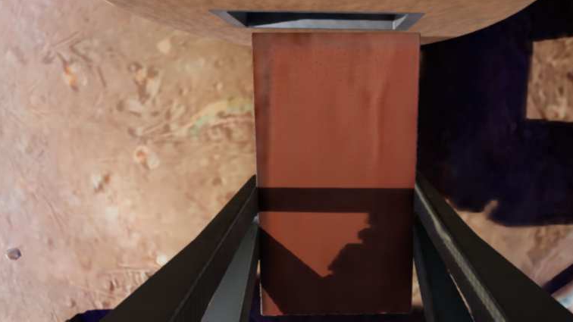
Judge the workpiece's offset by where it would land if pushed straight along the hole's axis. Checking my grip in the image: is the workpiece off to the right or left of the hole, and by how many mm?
Right, 7 mm
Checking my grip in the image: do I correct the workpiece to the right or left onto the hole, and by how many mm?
Left, 7 mm
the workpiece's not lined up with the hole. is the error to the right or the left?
to the right
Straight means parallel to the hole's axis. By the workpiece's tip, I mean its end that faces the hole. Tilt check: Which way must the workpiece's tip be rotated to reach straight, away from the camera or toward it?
The tip must be rotated 2.7° away from the camera.
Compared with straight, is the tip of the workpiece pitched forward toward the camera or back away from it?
The tip is pitched forward toward the camera.
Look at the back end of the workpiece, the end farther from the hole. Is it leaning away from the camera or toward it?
Away
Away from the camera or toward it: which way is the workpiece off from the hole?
away
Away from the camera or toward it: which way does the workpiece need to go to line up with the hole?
toward
